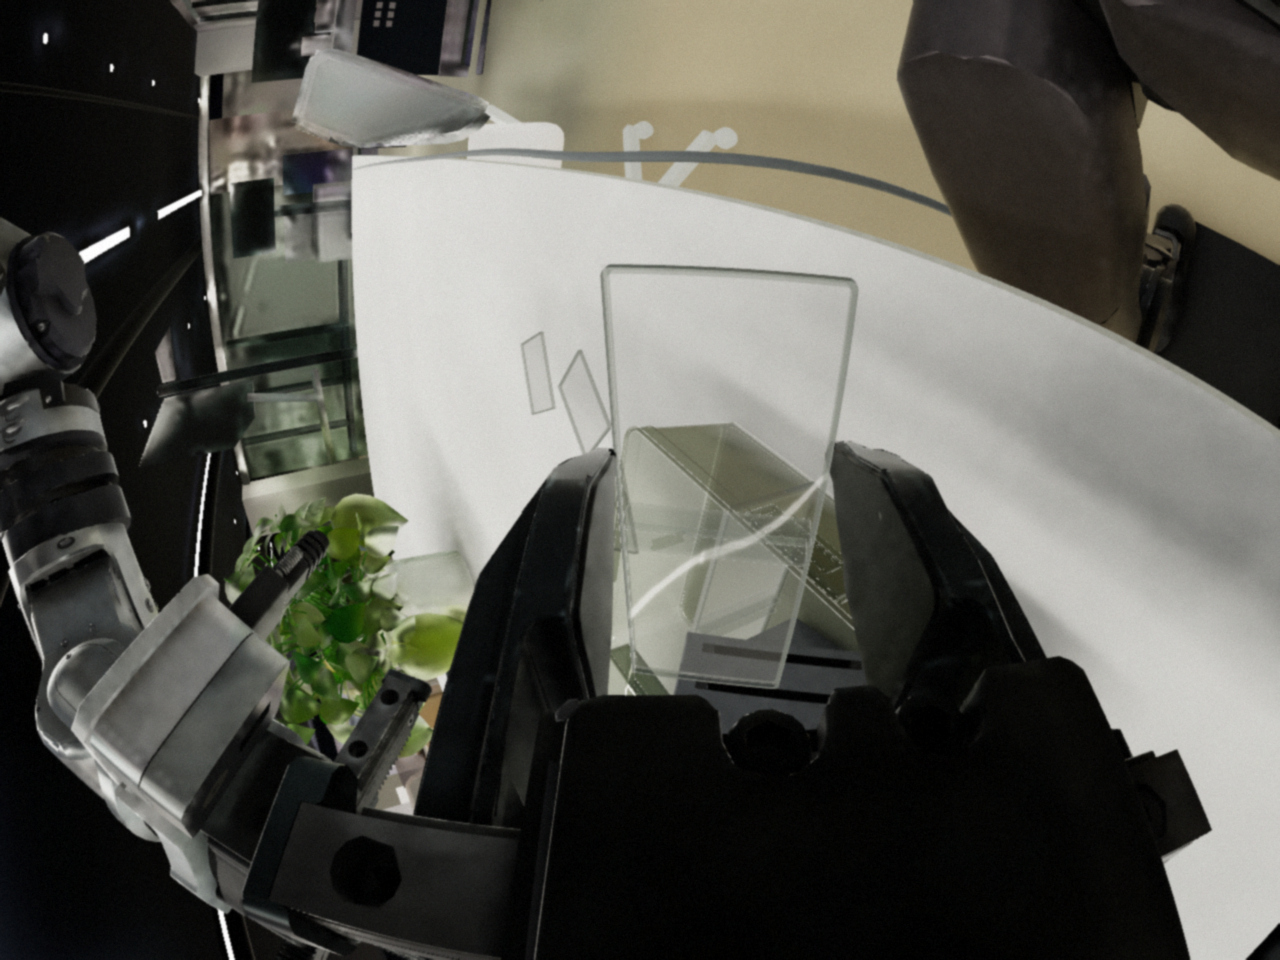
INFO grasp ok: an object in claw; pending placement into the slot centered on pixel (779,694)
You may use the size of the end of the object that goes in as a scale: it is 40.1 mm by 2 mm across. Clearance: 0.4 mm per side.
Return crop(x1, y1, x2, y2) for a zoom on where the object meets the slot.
crop(450, 240, 1030, 820)
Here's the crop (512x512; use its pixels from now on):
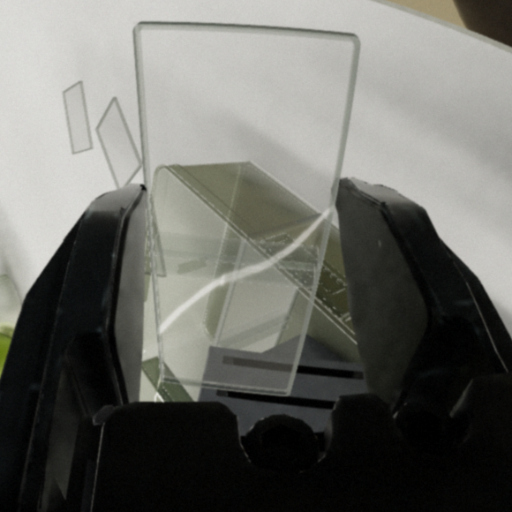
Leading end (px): (224, 387)
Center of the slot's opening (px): (291, 400)
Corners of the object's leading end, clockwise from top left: (161, 376), (289, 391), (289, 397), (160, 382)
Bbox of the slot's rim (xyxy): [226, 389, 353, 411]
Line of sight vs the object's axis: 32°
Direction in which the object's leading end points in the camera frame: [0.04, 0.79, 0.61]
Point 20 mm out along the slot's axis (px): (301, 366)
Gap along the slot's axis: 5 mm
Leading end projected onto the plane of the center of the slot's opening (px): (224, 395)
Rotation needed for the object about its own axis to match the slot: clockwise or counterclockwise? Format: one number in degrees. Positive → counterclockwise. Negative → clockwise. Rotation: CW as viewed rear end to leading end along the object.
-2
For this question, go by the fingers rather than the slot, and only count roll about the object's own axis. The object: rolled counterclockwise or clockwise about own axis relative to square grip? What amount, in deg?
9° clockwise
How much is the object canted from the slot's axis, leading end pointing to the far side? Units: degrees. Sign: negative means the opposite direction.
-1
